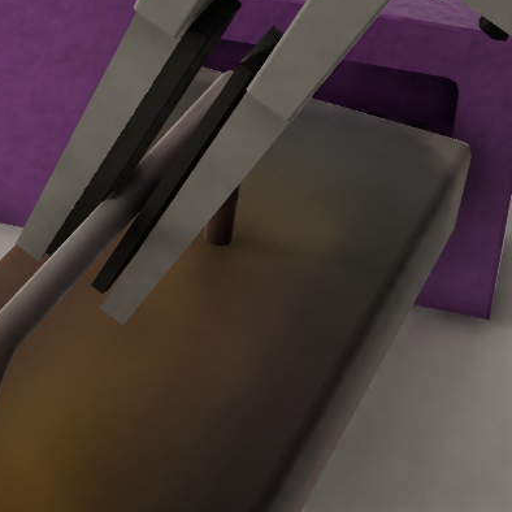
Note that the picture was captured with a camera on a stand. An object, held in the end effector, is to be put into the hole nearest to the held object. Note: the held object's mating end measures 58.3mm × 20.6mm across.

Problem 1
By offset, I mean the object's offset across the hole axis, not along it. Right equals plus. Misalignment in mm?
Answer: 6.8 mm
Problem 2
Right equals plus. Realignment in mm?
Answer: -6.8 mm
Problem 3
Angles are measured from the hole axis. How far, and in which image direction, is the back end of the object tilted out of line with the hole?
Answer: 8° to the left
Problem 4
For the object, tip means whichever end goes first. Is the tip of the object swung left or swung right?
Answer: It's swung right.
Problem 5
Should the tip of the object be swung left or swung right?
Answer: It should be swung left.
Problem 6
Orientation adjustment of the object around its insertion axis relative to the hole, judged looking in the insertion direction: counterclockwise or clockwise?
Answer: counterclockwise
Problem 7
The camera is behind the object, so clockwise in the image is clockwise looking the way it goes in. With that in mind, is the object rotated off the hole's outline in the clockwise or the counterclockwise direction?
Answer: It's rotated off in the clockwise direction.
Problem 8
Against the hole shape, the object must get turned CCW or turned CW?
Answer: CCW
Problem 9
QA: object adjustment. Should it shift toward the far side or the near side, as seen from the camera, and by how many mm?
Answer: Near side, 3.4 mm
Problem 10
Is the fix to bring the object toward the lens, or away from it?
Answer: Toward the lens, 3.4 mm.
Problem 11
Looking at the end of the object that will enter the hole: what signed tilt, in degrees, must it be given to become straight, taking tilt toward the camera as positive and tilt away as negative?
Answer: 6°
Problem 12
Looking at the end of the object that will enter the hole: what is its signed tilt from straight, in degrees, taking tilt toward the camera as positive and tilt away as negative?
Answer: -6°
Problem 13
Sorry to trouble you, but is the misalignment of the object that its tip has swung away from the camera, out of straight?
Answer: Yes
